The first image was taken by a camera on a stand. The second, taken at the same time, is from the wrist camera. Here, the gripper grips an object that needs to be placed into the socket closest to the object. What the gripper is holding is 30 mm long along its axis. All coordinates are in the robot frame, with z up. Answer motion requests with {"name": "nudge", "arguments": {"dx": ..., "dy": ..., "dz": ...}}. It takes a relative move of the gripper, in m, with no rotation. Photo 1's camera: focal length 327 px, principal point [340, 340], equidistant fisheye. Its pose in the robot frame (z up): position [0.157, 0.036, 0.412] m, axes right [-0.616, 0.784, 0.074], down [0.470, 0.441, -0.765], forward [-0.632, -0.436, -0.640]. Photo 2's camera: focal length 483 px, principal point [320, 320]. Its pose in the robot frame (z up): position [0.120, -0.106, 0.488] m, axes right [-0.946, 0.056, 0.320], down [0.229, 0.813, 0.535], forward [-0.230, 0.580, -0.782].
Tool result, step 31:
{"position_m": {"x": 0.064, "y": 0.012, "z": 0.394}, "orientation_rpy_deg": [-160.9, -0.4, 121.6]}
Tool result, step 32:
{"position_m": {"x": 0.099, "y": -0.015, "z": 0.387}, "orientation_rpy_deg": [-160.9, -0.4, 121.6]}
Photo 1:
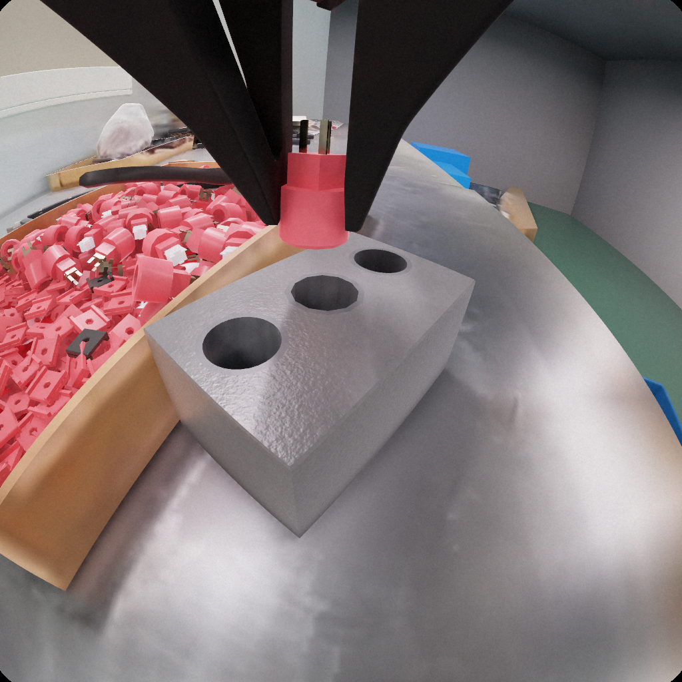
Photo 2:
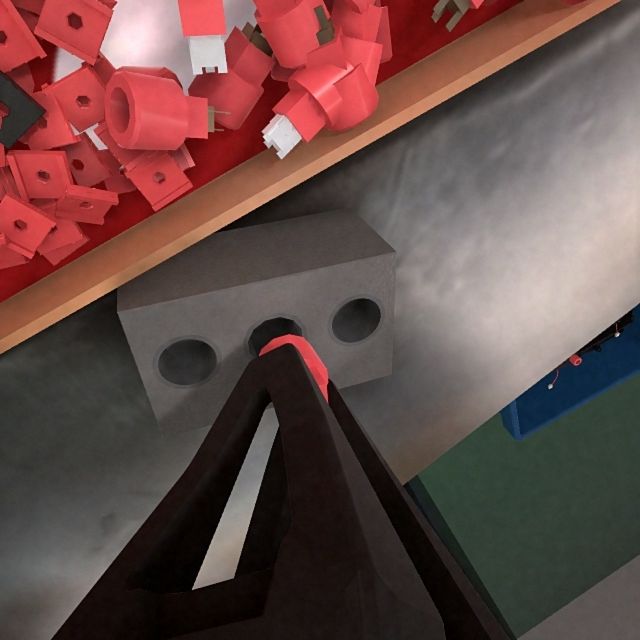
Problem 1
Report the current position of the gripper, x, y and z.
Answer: {"x": 0.099, "y": -0.015, "z": 0.387}
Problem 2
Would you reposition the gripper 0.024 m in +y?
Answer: {"name": "nudge", "arguments": {"dx": 0.000, "dy": 0.024, "dz": 0.000}}
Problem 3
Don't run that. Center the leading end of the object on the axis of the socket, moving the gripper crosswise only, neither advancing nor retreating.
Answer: {"name": "nudge", "arguments": {"dx": -0.001, "dy": 0.004, "dz": 0.000}}
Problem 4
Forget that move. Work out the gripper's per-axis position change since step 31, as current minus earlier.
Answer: {"x": 0.035, "y": -0.027, "z": -0.007}
